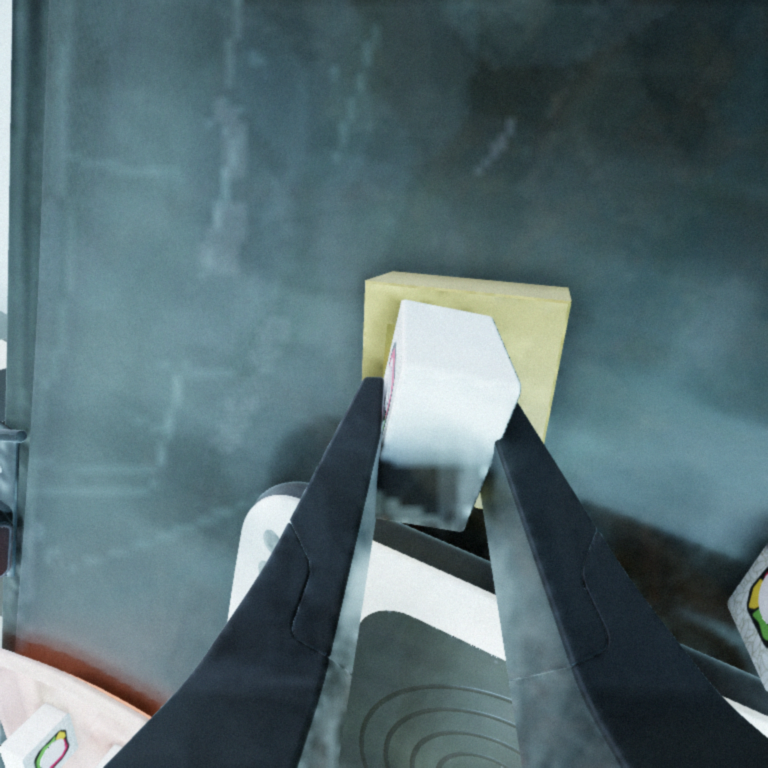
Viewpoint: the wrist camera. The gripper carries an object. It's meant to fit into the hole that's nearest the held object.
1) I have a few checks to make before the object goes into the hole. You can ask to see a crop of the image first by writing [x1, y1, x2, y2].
[240, 110, 660, 530]
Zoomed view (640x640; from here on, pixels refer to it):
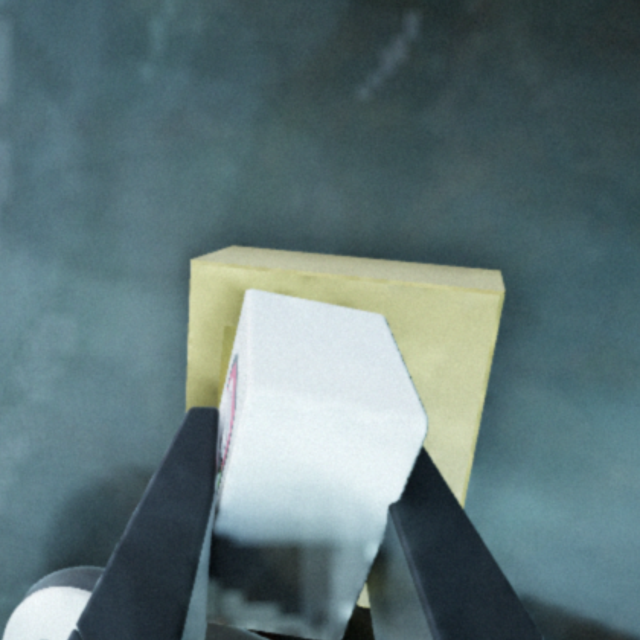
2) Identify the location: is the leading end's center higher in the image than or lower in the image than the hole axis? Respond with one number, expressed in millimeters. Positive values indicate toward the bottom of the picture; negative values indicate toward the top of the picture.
-10
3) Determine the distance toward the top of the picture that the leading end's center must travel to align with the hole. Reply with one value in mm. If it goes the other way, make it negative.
-10
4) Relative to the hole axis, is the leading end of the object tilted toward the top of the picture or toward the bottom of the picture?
up
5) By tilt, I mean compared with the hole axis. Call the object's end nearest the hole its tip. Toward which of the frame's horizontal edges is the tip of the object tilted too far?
Toward the top edge
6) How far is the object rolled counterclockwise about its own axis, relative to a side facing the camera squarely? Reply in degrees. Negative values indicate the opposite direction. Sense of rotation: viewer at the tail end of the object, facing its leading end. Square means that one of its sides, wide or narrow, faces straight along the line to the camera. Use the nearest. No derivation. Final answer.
-18.6
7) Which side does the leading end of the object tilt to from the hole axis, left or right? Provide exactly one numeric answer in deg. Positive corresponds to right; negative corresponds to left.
-16.7
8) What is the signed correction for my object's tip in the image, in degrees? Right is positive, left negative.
16.7°
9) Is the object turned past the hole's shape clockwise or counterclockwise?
clockwise
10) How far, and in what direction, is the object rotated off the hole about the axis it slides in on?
10.1 degrees clockwise
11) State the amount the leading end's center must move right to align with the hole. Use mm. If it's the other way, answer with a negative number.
-5
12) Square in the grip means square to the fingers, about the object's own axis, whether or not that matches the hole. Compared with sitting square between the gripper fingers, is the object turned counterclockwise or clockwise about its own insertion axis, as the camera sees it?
Clockwise
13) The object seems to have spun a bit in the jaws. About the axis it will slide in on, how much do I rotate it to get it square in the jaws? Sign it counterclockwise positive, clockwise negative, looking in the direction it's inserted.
11.1°
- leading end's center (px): (285, 404)
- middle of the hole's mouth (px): (274, 433)
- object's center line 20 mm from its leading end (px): (293, 480)
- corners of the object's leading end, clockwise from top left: (247, 284), (383, 311), (317, 504), (202, 484)
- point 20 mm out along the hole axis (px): (240, 477)
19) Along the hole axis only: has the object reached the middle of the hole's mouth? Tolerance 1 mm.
no
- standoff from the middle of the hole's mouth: 12 mm
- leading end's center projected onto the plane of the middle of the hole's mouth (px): (303, 382)
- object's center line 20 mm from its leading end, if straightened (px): (249, 450)
